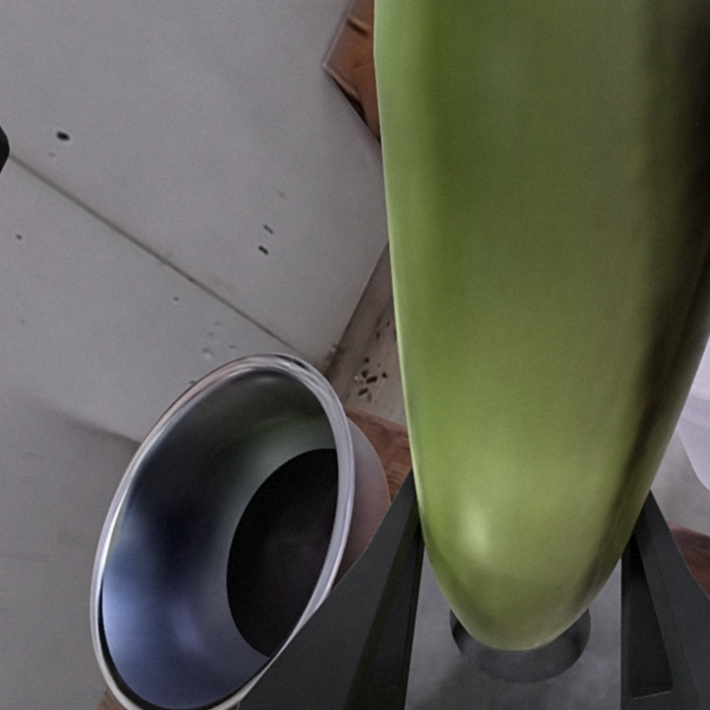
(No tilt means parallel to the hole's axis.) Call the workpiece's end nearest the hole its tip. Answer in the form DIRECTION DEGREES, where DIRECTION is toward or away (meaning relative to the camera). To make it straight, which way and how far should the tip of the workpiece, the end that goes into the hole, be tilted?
toward 2
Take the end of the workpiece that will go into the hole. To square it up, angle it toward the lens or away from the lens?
Toward the lens
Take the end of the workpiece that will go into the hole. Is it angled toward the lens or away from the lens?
Away from the lens
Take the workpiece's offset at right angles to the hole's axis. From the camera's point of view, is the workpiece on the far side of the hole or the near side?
The near side
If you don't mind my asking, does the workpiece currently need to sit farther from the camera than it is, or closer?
farther
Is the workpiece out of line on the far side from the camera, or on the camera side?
On the camera side, 1.1 mm.
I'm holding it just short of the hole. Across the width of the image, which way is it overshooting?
To the left.
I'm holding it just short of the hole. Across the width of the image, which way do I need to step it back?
To the right.
